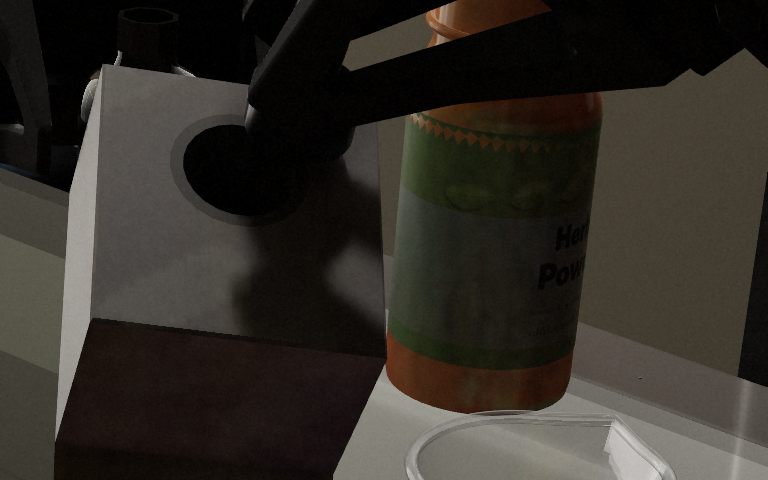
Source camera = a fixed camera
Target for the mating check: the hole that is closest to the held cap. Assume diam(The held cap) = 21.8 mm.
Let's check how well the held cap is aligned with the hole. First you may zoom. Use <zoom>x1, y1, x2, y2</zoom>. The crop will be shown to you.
<zoom>140, 0, 550, 410</zoom>
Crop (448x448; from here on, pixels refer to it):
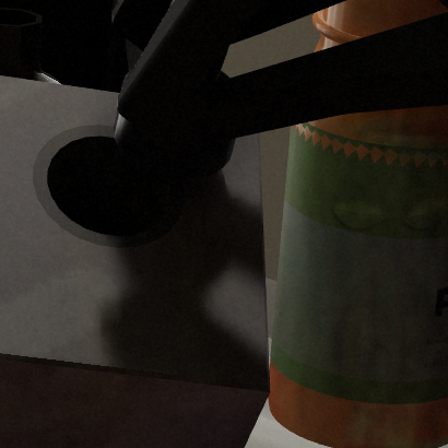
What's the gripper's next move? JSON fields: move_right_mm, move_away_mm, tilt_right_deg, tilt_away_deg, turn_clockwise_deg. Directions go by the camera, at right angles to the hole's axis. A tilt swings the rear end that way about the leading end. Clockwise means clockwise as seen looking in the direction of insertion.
{"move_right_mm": -8.2, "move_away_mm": -10.7, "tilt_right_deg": 6, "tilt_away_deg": -8, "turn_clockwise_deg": 0}
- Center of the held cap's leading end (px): x=172, y=142
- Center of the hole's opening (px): x=109, y=185
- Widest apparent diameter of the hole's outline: 126 px
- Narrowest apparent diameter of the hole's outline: 96 px
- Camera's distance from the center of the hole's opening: 46.7 cm
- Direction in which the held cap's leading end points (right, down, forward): [-0.19, 0.71, 0.68]
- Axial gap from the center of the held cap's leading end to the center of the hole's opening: 0.005 m
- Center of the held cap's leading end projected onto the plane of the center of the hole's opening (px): x=166, y=158
